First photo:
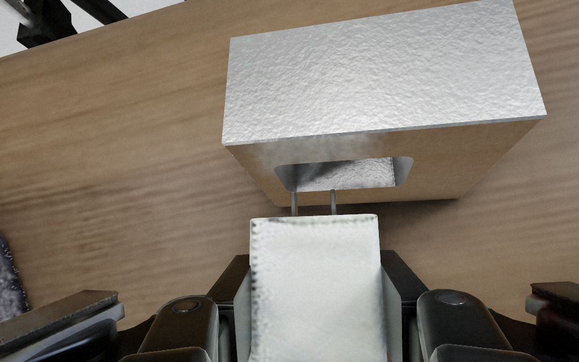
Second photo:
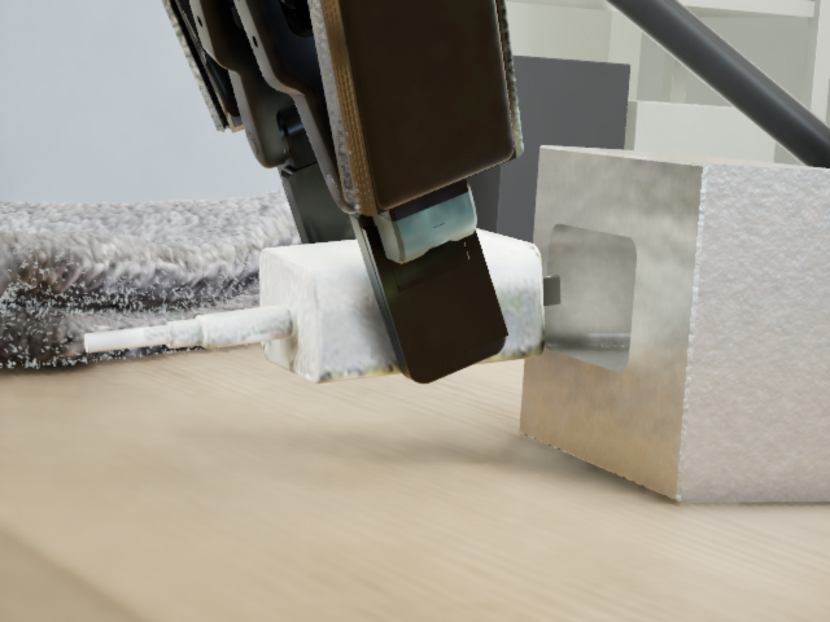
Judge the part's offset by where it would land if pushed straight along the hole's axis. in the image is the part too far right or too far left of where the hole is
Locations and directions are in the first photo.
too far left
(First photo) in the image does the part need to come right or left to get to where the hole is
right
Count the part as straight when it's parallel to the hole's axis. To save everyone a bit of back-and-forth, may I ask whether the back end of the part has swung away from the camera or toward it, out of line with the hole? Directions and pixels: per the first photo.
Away
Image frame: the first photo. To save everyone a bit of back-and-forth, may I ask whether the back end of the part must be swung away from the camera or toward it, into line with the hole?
Toward
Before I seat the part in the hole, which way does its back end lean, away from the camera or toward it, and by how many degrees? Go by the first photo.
Away from the camera, by 8 degrees.
